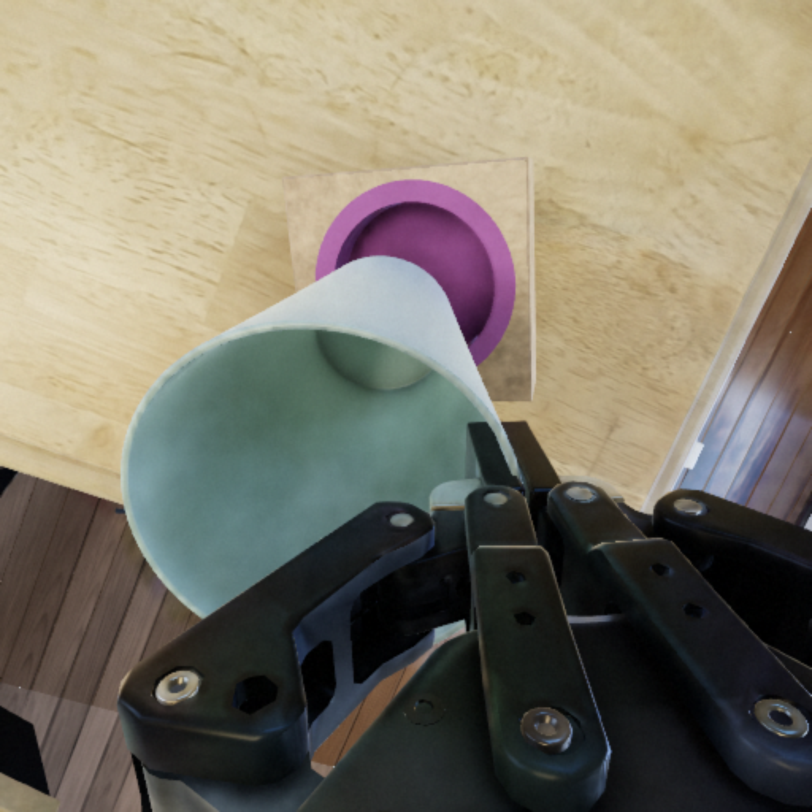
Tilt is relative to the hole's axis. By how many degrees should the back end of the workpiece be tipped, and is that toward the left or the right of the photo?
8.9°, toward the left.

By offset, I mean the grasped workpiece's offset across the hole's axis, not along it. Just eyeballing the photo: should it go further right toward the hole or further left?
It should go further right.

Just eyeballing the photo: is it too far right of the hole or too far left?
It's too far left.

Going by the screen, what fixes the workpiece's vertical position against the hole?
Bring it higher

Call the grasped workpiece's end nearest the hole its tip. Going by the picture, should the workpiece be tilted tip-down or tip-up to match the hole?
tip-down
